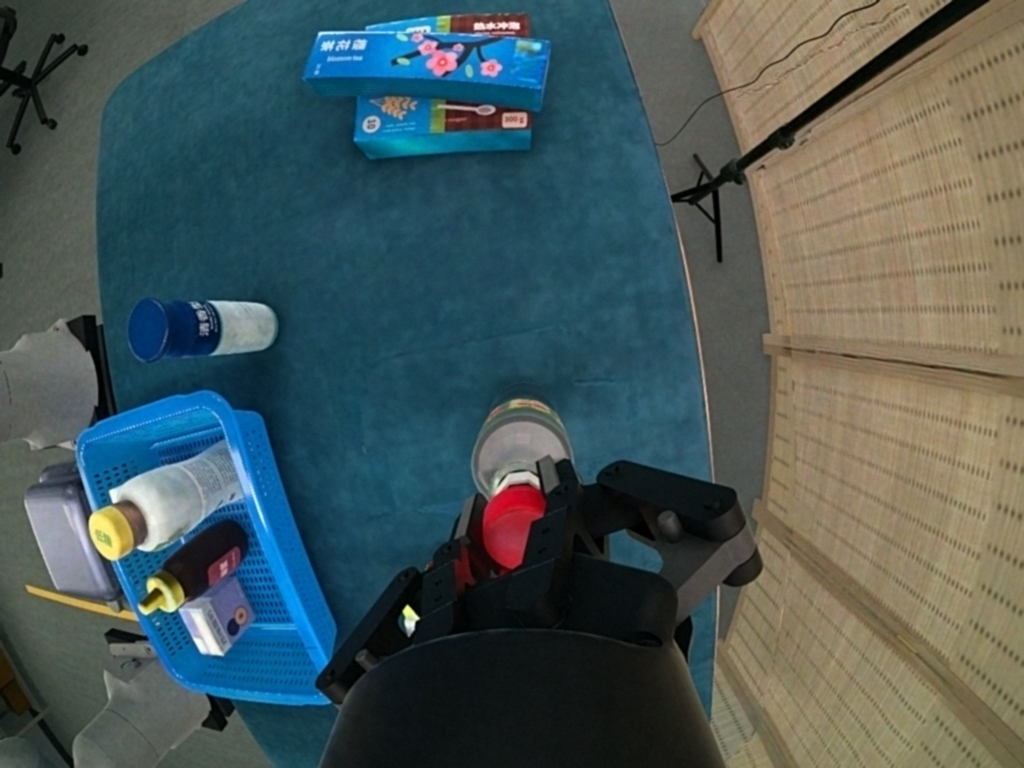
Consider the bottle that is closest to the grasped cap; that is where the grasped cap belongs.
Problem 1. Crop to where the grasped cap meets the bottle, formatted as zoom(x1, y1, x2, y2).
zoom(460, 410, 600, 550)
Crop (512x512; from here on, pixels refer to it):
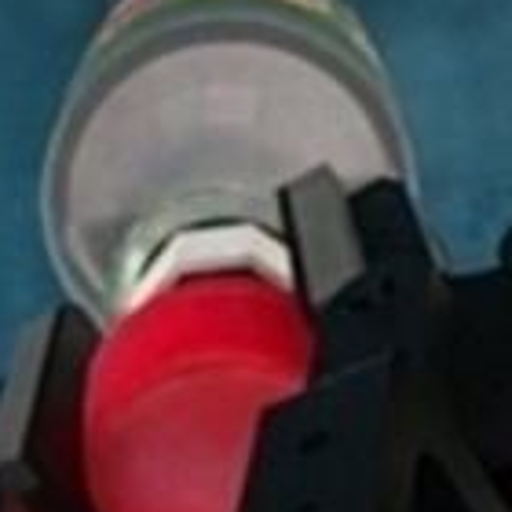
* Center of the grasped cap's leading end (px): (227, 401)
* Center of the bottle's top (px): (226, 345)
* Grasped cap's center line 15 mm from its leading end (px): (228, 472)
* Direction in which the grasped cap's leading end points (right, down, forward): [0.01, -0.22, 0.98]
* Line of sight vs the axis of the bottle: 22°
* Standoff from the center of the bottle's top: 28.9 mm
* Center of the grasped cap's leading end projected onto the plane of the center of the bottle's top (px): (229, 310)

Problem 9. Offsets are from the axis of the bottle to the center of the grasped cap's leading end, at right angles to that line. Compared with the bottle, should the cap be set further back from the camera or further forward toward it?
Further back

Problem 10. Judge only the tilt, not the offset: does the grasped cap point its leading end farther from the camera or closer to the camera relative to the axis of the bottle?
Closer

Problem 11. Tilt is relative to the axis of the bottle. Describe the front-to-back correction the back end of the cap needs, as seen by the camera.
Leaning toward the camera
